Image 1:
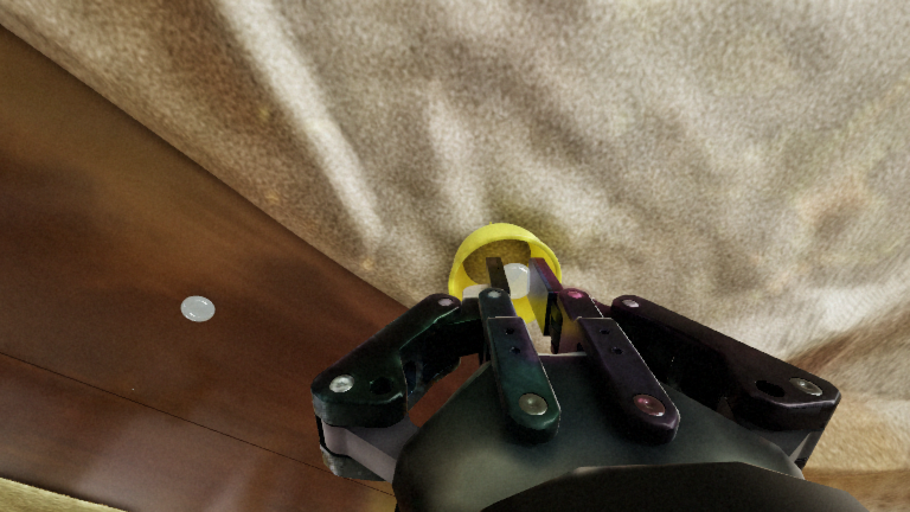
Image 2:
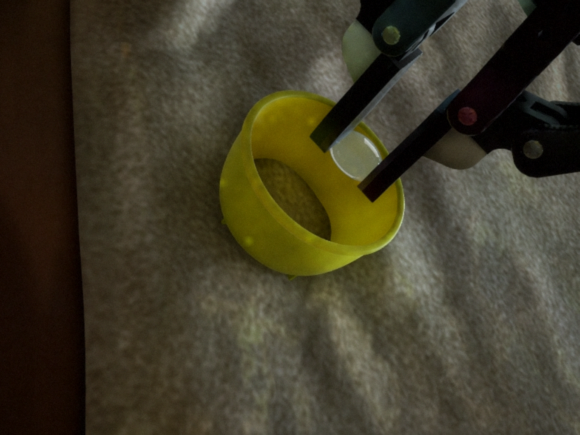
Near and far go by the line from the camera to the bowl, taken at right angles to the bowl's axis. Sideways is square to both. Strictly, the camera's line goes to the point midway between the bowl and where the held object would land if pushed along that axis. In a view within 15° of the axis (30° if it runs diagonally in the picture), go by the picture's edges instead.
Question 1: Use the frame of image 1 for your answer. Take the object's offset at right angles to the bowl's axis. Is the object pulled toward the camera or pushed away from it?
pulled
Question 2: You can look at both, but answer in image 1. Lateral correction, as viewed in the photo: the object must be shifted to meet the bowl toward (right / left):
Left
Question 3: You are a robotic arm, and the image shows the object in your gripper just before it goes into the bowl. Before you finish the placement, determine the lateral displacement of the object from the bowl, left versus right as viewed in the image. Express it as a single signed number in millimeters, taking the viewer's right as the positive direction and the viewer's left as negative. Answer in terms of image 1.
+5.0 mm
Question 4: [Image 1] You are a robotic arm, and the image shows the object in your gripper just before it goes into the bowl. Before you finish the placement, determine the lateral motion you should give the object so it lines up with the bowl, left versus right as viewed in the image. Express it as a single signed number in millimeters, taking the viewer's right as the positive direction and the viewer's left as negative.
-5.0 mm
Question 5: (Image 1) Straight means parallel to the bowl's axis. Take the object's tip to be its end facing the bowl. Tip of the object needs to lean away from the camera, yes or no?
No
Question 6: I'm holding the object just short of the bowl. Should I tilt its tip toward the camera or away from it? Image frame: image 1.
Toward the camera.
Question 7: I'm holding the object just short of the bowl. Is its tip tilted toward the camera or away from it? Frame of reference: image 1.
Away from the camera.
